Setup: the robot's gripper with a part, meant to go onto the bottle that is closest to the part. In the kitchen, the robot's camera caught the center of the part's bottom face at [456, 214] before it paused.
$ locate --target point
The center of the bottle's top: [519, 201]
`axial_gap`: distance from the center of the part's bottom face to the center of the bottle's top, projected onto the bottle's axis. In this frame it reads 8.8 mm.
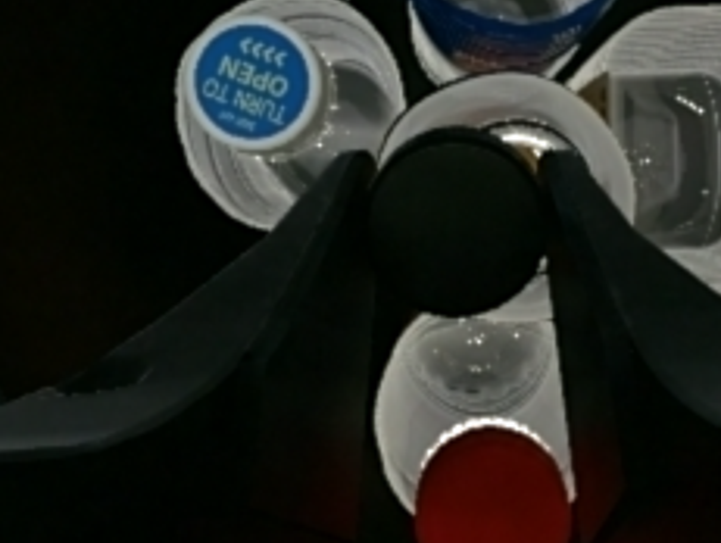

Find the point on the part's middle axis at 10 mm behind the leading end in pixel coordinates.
[454, 229]

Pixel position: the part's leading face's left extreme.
[367, 214]

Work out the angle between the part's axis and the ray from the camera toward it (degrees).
13

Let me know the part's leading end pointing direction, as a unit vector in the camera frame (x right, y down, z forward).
[0.02, -0.26, 0.96]

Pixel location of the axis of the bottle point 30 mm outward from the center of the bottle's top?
[532, 205]

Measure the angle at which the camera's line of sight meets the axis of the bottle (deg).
4

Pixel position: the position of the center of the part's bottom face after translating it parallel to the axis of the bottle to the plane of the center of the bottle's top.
[456, 212]

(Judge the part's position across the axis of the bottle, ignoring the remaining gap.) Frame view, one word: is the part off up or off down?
down

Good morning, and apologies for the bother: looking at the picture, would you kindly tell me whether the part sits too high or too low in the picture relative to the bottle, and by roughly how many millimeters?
Too low, by 2.1 mm

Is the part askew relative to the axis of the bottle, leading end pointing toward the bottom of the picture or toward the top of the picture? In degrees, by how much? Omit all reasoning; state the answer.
11 degrees up
